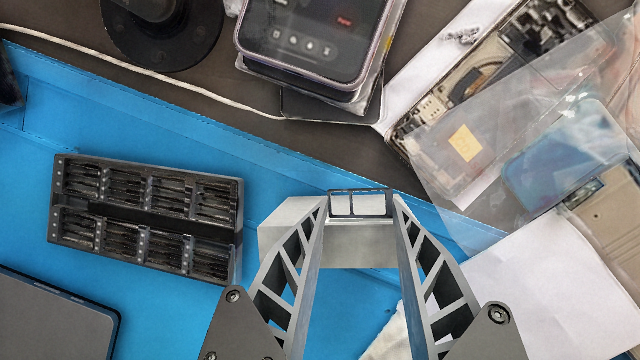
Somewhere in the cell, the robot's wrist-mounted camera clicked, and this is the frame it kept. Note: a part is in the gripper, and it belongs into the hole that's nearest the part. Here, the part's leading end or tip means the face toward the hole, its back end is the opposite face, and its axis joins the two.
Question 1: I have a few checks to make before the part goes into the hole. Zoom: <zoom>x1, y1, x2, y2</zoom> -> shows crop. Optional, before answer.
<zoom>290, 140, 450, 300</zoom>
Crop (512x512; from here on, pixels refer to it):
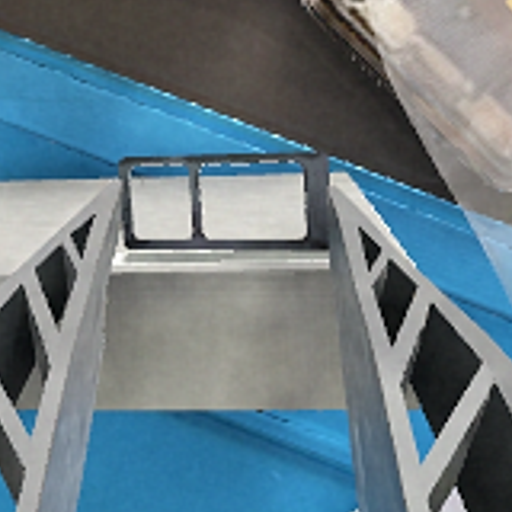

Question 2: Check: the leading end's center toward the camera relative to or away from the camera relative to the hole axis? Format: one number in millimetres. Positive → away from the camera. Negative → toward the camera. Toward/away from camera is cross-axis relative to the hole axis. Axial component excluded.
-18.1

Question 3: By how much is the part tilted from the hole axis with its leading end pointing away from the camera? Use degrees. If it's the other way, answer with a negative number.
-14

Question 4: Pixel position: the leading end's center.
[227, 252]

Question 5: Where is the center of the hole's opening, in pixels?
[229, 256]

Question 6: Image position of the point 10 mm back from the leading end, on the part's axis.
[225, 184]

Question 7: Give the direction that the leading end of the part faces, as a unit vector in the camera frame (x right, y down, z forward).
[0.02, 0.99, -0.10]

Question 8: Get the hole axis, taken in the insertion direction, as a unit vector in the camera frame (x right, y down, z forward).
[0.05, 0.99, 0.14]

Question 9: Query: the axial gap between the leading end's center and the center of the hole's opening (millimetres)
5.7 mm

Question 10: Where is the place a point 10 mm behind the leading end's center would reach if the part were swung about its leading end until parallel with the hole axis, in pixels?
[225, 186]

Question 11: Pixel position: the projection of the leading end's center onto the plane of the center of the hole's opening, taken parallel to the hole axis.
[228, 290]
